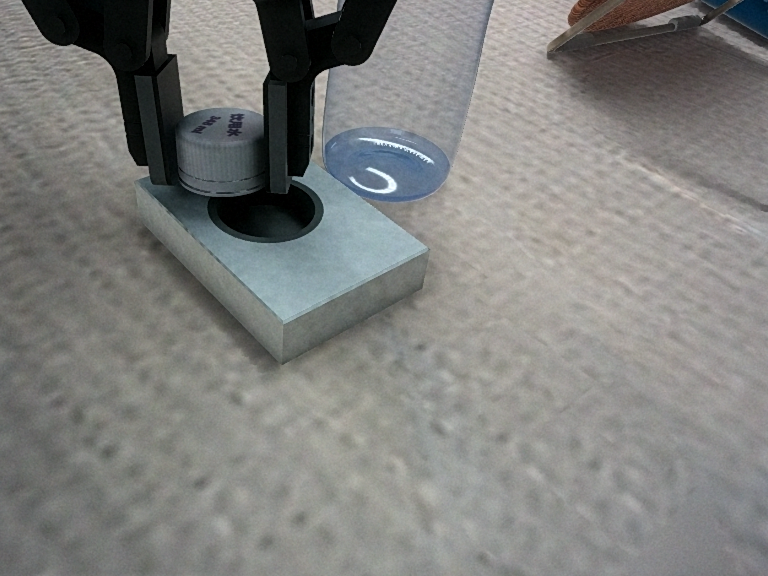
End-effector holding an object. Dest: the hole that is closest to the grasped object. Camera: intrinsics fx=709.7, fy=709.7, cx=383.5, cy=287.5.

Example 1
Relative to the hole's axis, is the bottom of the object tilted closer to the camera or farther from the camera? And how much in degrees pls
Closer, 7.0 degrees
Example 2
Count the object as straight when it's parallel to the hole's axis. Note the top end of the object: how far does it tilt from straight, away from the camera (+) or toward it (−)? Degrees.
7.0°
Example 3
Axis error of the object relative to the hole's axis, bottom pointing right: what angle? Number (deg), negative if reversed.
2.3
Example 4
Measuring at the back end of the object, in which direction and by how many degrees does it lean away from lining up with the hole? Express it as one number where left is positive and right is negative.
+2.3°
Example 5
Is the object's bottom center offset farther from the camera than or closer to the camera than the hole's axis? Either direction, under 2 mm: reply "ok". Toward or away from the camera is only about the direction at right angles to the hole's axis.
Farther
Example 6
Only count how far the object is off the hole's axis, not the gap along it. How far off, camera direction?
7.2 mm too far from the camera.
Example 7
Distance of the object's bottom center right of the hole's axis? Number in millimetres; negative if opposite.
-13.1
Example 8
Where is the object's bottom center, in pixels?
[226, 175]
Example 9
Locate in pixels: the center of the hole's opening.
[266, 207]
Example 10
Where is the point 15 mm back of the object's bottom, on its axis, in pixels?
[223, 133]
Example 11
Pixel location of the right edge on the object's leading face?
[273, 174]
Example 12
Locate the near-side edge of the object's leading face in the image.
[225, 197]
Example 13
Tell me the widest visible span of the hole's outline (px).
99 px
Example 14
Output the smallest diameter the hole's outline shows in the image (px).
58 px
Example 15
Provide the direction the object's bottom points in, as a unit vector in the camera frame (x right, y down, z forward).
[-0.06, 0.81, 0.58]
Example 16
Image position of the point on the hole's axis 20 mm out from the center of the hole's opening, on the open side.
[266, 156]
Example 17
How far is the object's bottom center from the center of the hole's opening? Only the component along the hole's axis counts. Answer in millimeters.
7.8 mm
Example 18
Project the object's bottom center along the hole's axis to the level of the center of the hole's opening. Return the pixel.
[227, 194]
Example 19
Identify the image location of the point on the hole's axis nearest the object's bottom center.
[266, 188]
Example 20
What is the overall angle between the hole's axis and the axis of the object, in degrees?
7.4 degrees
